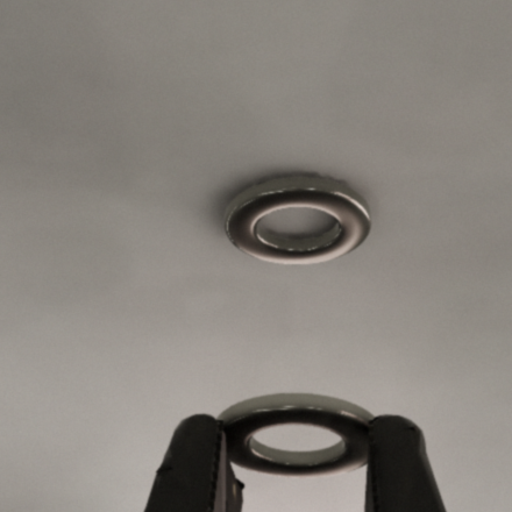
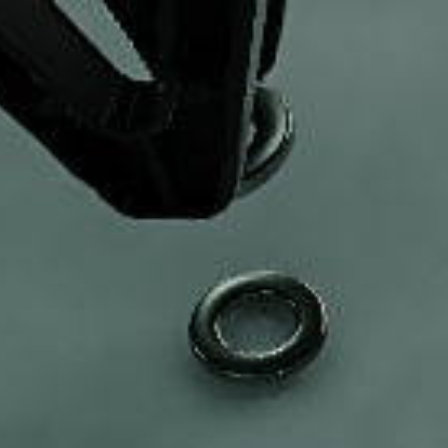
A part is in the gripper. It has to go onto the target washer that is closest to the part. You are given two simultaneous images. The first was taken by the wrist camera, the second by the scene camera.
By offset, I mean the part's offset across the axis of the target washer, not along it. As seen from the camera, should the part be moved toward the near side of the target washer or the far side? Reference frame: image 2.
near
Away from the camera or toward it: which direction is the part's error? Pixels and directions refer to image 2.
Away from the camera.
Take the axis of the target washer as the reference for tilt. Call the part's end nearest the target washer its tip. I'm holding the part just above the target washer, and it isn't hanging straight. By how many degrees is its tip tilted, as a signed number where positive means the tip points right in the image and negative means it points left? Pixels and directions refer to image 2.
7°
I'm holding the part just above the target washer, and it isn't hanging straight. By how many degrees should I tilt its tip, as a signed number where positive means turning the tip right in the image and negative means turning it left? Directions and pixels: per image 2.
-7°
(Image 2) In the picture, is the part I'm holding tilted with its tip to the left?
No
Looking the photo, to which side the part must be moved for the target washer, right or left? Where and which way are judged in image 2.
Right
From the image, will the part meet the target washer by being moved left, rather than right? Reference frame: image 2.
No
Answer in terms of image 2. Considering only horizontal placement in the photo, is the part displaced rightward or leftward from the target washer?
It's displaced leftward.
